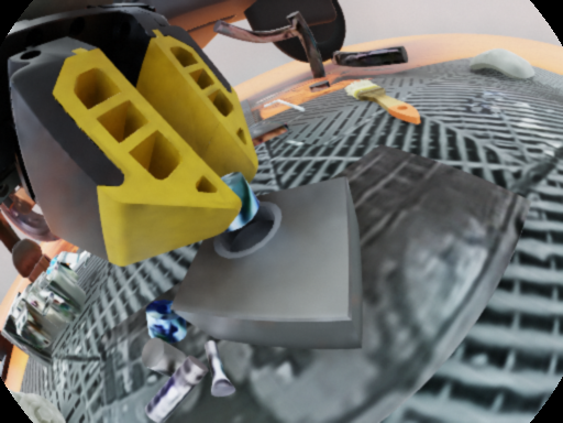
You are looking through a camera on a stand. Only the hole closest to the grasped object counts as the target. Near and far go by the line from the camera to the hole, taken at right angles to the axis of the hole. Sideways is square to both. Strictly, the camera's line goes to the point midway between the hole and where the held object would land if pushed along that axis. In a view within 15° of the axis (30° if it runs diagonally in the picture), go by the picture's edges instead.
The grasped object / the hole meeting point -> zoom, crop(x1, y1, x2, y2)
crop(200, 190, 310, 300)
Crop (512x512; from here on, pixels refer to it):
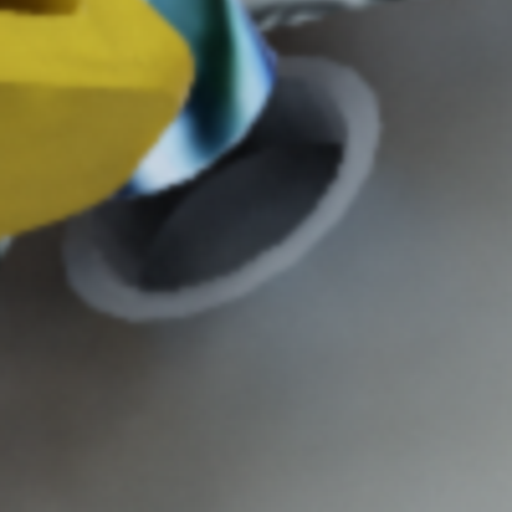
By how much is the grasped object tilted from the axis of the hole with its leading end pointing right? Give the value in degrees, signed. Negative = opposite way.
0.8
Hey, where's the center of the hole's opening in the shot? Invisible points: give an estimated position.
(213, 175)
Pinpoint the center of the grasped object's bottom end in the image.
(180, 123)
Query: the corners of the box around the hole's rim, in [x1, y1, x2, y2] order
[89, 77, 348, 291]
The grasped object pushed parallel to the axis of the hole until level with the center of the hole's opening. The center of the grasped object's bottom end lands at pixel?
(208, 164)
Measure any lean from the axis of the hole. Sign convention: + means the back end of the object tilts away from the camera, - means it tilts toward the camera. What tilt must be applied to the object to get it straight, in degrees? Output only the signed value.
-3.9
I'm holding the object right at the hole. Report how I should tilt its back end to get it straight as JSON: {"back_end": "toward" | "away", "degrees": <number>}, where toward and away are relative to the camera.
{"back_end": "toward", "degrees": 3.9}
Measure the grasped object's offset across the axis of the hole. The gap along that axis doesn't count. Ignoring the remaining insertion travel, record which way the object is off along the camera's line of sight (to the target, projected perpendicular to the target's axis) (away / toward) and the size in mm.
Away, 1.8 mm
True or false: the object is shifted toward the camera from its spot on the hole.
False
